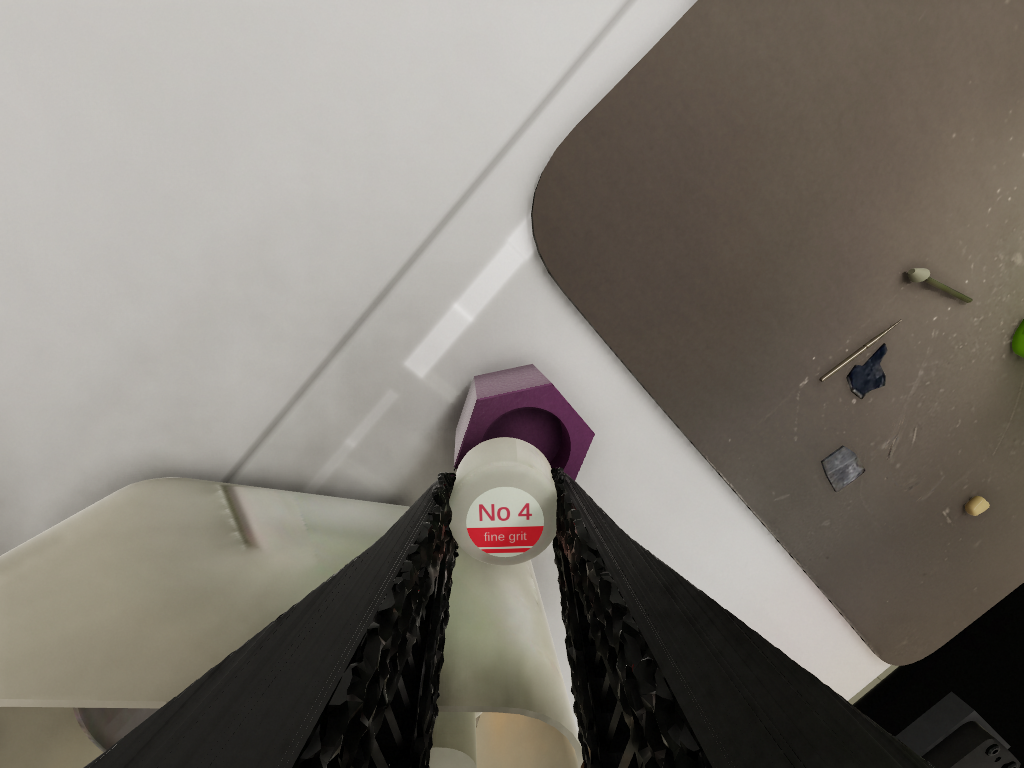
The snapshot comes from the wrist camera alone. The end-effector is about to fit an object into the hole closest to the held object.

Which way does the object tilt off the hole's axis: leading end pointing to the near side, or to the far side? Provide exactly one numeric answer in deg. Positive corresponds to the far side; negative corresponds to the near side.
6
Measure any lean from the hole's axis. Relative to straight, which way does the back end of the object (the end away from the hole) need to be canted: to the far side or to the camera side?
Far side
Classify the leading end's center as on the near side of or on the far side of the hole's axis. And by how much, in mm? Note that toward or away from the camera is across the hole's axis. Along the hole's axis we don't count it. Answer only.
Far side, 0.9 mm
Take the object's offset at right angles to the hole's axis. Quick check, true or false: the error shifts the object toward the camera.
False
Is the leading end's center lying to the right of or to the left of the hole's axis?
Left
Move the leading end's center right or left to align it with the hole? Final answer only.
Right
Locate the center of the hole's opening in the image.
(526, 450)
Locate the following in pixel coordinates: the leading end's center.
(504, 483)
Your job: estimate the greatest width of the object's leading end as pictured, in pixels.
99 px
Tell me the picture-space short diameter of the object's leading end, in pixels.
91 px
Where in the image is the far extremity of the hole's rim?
(537, 489)
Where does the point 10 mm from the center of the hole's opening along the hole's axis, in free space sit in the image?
(531, 464)
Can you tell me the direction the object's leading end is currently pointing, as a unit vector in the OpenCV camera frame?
[-0.02, -0.19, 0.98]
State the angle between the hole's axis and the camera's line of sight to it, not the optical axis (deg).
28 degrees
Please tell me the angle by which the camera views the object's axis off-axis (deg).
28 degrees
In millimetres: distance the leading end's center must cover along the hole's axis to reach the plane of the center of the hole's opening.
14.1 mm
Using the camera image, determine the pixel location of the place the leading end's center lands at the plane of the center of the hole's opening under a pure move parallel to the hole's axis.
(499, 461)
